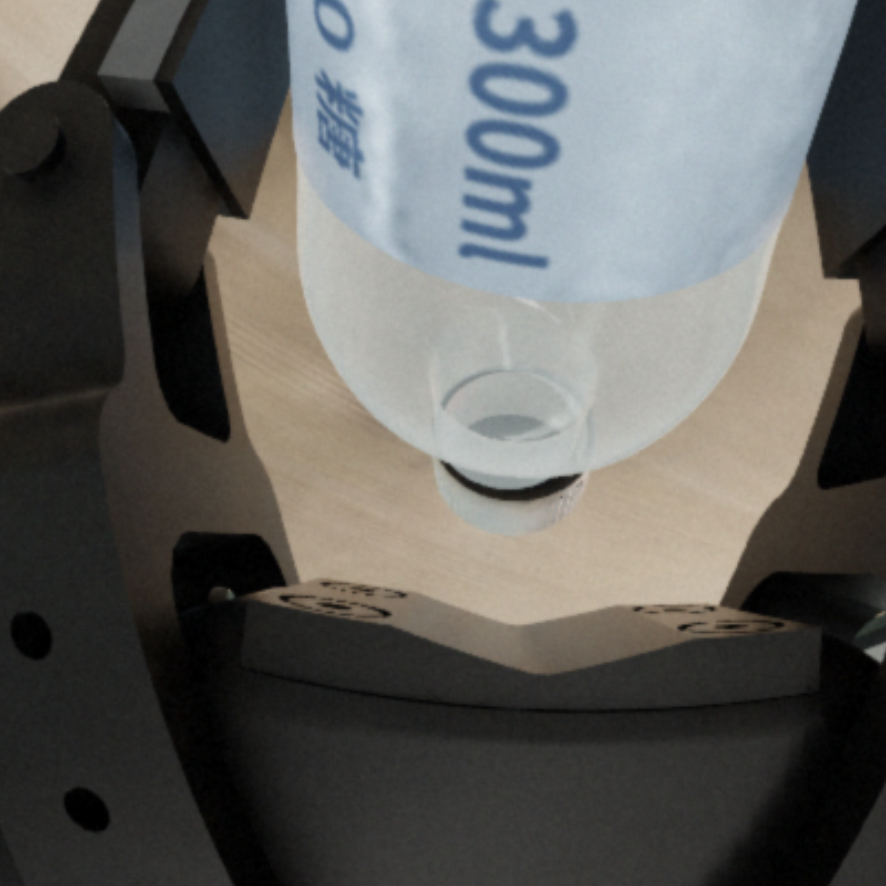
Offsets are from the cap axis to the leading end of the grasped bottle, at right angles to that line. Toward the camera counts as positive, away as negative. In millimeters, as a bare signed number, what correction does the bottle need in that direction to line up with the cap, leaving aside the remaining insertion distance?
-2

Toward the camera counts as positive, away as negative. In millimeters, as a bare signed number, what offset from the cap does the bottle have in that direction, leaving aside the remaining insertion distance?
2

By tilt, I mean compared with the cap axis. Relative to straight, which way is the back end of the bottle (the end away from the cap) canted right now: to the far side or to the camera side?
Camera side

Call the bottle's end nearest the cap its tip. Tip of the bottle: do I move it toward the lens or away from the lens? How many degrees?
Toward the lens, 2.6°

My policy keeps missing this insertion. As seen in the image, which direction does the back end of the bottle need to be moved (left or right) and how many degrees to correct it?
Left, 2.4 degrees

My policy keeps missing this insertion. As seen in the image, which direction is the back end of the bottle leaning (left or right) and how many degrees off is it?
Right, 2.4 degrees

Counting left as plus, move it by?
-2 mm

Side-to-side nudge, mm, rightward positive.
2 mm

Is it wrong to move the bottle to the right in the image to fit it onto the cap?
No
